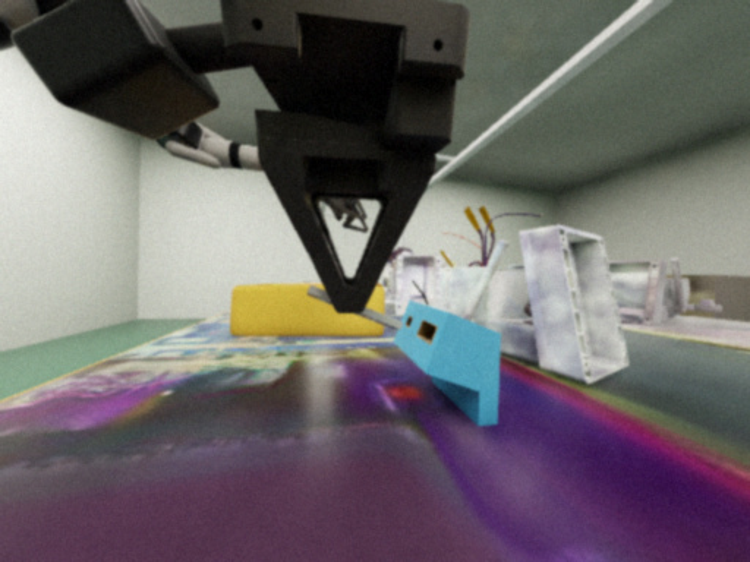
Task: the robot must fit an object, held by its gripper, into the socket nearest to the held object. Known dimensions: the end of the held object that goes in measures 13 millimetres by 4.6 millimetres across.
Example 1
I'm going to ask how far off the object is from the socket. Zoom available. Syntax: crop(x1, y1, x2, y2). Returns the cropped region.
crop(340, 270, 490, 420)
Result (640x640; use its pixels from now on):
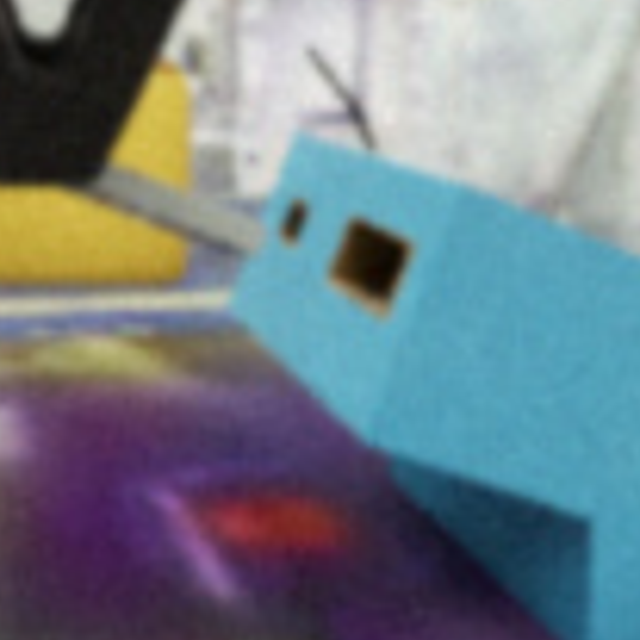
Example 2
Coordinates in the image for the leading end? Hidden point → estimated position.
(245,240)
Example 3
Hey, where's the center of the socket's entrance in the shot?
(367,264)
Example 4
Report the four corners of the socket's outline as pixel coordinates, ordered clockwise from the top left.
(353,218), (410,245), (383,316), (329,280)
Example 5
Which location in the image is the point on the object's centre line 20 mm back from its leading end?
(115,187)
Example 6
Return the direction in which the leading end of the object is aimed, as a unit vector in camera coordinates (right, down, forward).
[0.90, 0.39, 0.20]
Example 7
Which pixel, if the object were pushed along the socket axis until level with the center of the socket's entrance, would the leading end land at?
(355,281)
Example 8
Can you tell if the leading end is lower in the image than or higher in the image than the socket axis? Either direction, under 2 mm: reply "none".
lower
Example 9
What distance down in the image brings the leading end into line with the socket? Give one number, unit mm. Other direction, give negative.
-3
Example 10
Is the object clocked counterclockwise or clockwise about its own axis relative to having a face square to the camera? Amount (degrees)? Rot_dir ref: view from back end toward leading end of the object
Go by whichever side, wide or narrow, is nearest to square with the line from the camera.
Hard to tell from this view: probably between 12° clockwise and 19° counterclockwise. A closer look or another angle would help.
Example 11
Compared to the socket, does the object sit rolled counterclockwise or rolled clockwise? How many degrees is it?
Hard to tell from this view: somewhere between 14° clockwise and 17° counterclockwise. A closer look or another angle would help.
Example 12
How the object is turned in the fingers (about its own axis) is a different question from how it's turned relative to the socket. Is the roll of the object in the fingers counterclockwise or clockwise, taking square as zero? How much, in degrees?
Can't tell exactly from this view: somewhere between 20° counterclockwise and 51° counterclockwise. I'd look again from closer, or from another side.
